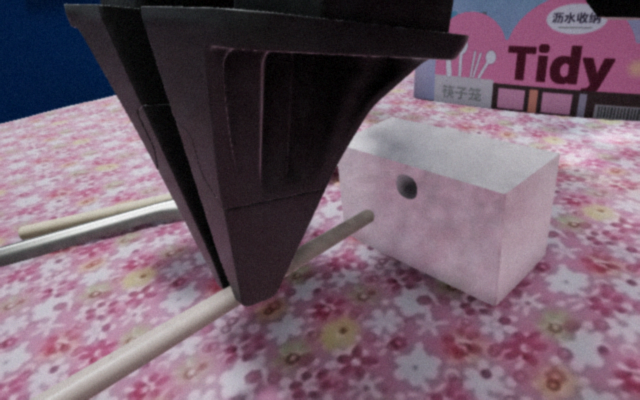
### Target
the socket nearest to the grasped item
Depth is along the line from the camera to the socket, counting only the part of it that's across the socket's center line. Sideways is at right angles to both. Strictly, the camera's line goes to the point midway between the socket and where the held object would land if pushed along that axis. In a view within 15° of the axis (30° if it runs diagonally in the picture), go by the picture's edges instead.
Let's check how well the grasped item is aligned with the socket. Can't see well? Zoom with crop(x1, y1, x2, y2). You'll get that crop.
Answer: crop(300, 110, 480, 290)
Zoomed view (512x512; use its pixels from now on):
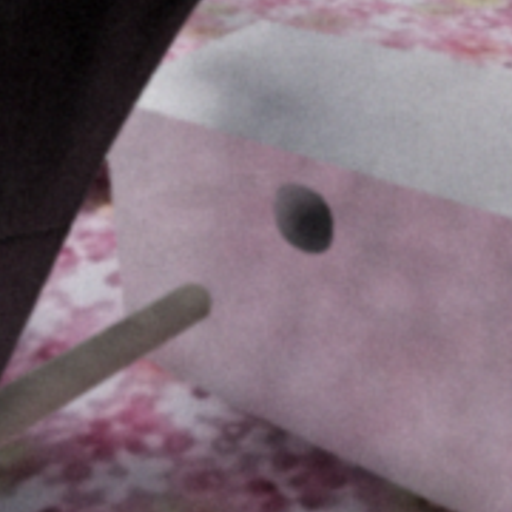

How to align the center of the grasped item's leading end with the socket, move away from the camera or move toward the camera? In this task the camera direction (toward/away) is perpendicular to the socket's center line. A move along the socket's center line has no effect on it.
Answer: toward

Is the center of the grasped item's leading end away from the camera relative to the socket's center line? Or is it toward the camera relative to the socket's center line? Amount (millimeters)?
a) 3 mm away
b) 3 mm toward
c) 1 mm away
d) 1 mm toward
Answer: c

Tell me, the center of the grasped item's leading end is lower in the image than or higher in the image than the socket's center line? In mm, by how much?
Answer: lower, 2 mm

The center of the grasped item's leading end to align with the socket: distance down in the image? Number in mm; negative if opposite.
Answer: -2

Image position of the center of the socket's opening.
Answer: (302, 218)

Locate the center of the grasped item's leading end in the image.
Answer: (200, 297)

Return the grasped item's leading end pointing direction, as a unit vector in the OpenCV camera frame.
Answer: [0.74, -0.39, 0.55]

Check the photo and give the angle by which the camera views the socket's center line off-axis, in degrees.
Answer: 47°

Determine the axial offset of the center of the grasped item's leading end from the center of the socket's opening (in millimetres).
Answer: 19 mm

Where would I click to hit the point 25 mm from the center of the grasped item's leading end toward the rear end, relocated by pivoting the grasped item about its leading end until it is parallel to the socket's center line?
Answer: (38, 395)
